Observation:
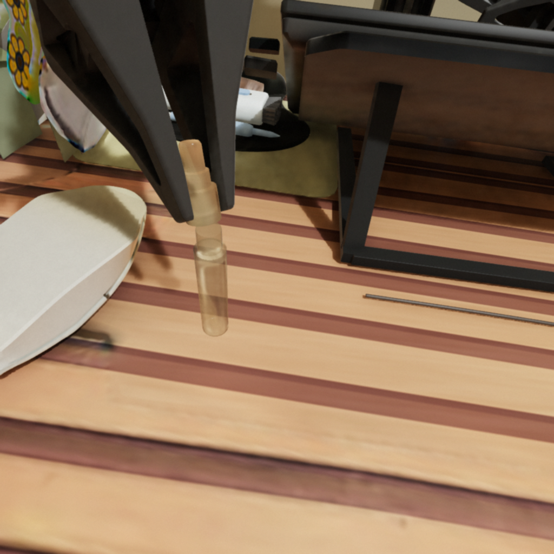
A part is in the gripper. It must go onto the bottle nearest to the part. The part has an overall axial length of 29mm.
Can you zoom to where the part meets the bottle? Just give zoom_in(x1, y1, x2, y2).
zoom_in(130, 130, 270, 270)
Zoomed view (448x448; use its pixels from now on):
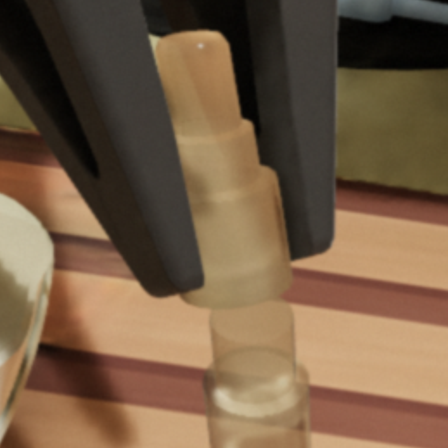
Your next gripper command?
Swing the part's upper end 6° to the right and 15° nearer to the camera, pivoting on its leading end. Move the part 1.6 mm to the right and 0.6 mm nearer to the camera. Then guide it straight on.
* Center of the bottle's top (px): (251, 316)
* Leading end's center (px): (236, 285)
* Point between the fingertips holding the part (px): (243, 277)
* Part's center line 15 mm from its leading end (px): (214, 165)
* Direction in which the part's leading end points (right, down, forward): [0.05, 0.83, 0.55]
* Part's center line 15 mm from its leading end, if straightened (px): (228, 178)
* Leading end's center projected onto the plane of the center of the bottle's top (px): (238, 313)
